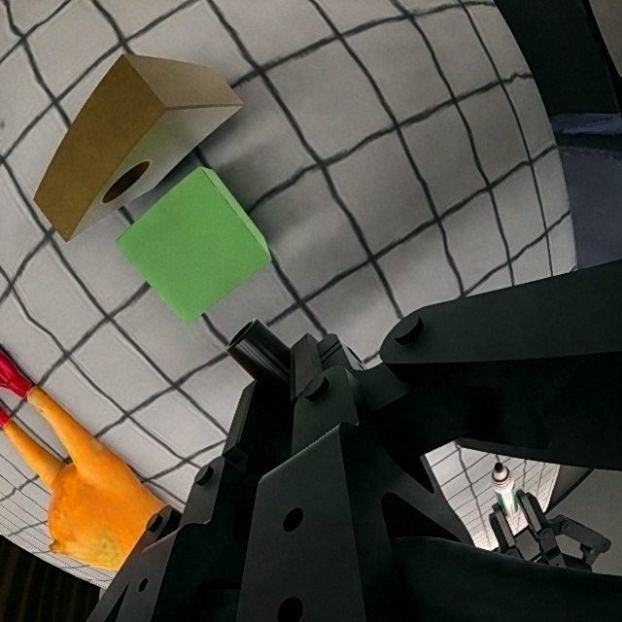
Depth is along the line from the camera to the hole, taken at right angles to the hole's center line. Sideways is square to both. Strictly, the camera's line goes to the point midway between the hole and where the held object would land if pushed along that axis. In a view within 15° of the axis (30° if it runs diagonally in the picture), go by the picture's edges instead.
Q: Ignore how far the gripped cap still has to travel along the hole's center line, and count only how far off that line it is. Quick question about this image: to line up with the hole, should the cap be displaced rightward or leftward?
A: It should be displaced rightward.

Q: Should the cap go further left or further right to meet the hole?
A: right

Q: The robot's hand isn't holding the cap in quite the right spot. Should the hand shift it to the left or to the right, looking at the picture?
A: It should shift it to the right.

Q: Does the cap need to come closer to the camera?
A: No.

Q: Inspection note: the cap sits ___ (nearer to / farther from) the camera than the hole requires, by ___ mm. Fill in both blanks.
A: Nearer to, 4.6 mm

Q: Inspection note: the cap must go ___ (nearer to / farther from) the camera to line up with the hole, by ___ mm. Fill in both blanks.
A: Farther from, 4.6 mm

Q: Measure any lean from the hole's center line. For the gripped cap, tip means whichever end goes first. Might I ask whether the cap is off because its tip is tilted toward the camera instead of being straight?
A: No
